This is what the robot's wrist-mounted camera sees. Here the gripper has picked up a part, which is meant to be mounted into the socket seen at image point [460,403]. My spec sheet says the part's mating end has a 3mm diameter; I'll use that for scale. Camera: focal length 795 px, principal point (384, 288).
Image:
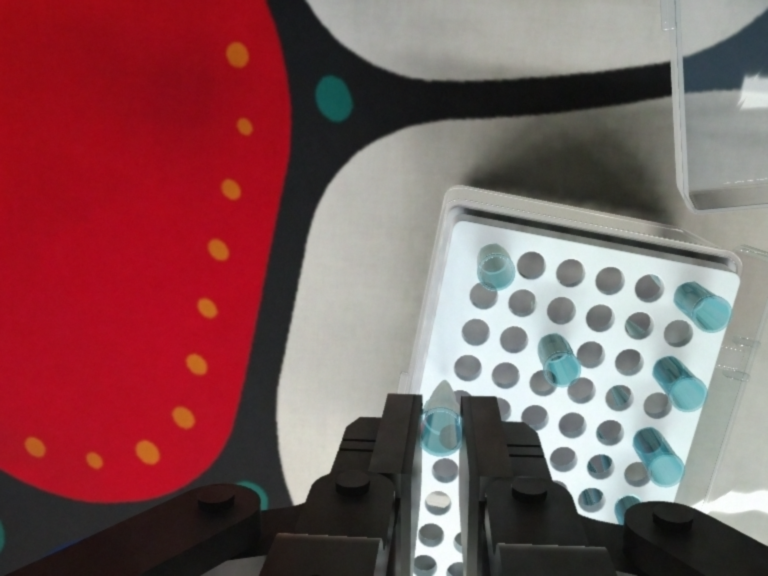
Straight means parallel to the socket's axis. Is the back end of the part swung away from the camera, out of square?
No
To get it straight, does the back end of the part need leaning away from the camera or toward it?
Away from the camera
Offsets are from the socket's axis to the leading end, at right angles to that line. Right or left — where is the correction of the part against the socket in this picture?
Right
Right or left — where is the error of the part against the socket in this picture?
Left
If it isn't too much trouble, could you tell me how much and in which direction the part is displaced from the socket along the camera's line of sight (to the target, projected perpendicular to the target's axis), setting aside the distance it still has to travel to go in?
7.1 mm toward the camera
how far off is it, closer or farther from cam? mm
closer, 7.1 mm
